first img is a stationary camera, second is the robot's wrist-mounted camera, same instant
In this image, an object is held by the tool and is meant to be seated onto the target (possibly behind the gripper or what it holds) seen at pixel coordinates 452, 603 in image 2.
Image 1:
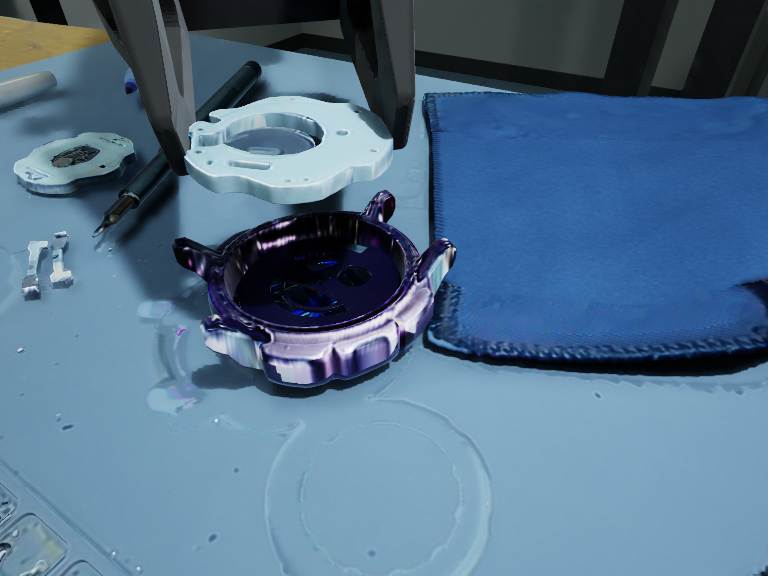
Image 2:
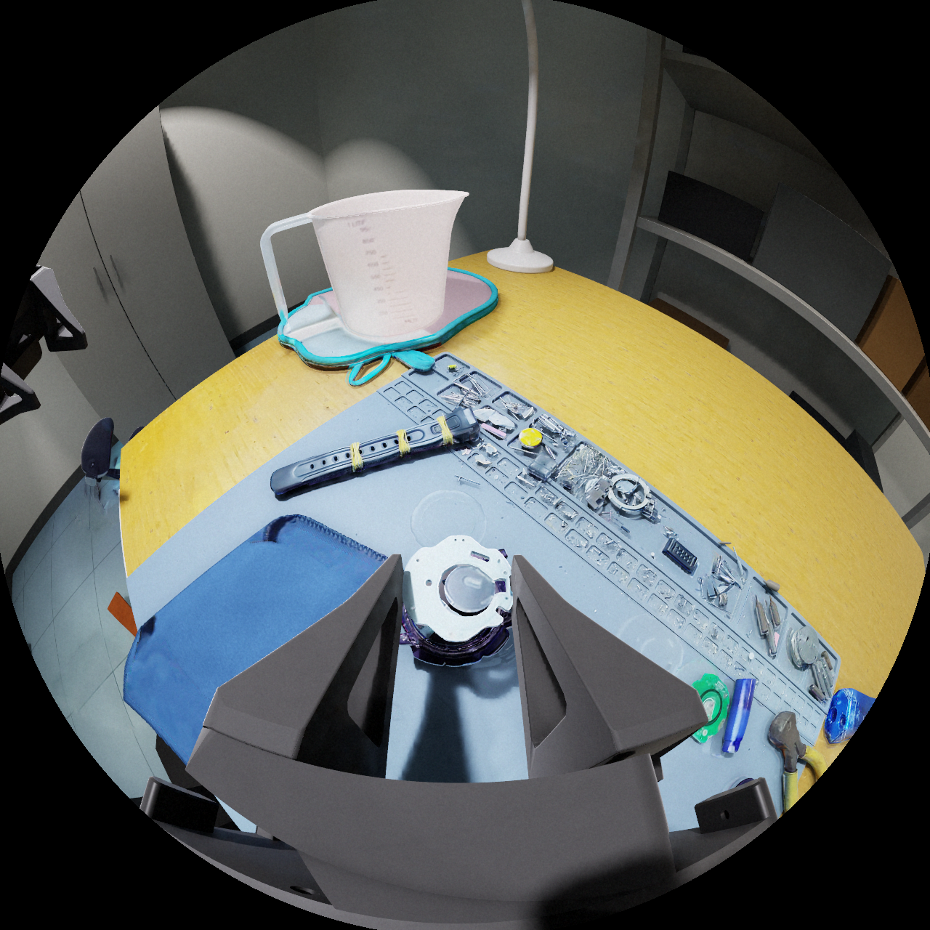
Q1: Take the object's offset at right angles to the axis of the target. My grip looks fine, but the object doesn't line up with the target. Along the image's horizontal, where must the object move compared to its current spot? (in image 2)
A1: To the left of it.
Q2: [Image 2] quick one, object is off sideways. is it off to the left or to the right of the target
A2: to the right
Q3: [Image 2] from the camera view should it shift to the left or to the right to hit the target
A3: to the left
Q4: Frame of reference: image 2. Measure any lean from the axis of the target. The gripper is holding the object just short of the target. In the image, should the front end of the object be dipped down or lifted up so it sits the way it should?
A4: up
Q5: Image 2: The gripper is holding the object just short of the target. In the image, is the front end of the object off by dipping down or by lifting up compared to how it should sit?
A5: down
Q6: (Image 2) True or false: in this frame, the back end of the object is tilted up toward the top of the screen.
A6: True
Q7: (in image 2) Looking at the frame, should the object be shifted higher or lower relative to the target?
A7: Higher
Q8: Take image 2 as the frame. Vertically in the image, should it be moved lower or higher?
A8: Higher
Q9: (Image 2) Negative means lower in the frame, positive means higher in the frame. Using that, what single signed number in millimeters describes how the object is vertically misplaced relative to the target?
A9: -2 mm
